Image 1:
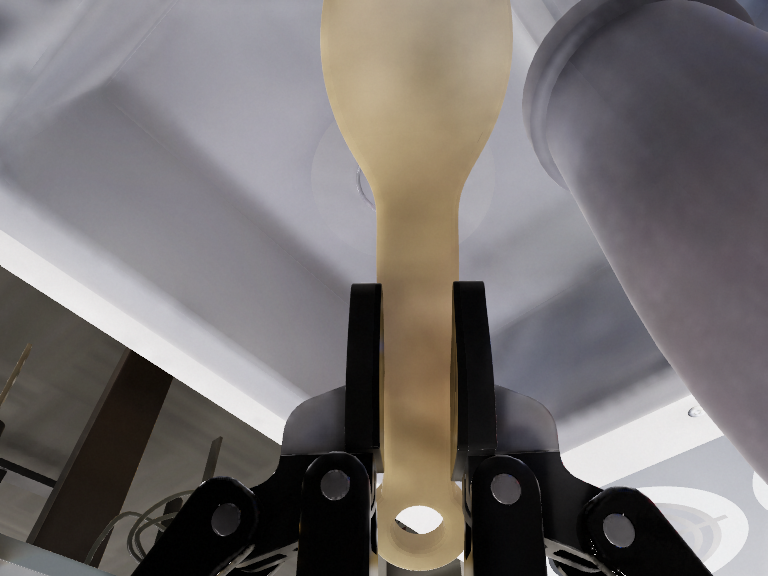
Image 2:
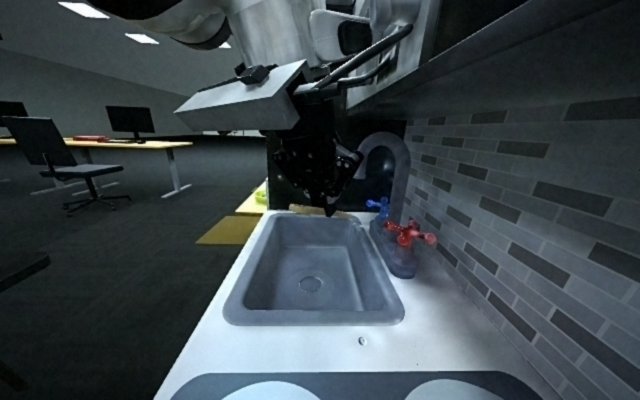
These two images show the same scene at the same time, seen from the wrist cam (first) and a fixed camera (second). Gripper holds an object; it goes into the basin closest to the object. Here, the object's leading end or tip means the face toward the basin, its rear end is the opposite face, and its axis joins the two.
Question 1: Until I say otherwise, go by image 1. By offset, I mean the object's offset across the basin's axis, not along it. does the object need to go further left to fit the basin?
yes
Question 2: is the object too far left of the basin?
no
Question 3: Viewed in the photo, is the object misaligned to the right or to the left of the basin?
Right
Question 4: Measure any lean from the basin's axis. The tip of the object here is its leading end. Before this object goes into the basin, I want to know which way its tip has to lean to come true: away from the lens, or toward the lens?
Toward the lens
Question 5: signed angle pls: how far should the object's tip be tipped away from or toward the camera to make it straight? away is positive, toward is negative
-21°
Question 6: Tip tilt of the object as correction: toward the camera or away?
As correction, the tip should be tilted 21° toward the camera.
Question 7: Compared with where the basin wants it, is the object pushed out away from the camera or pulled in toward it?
Pulled in
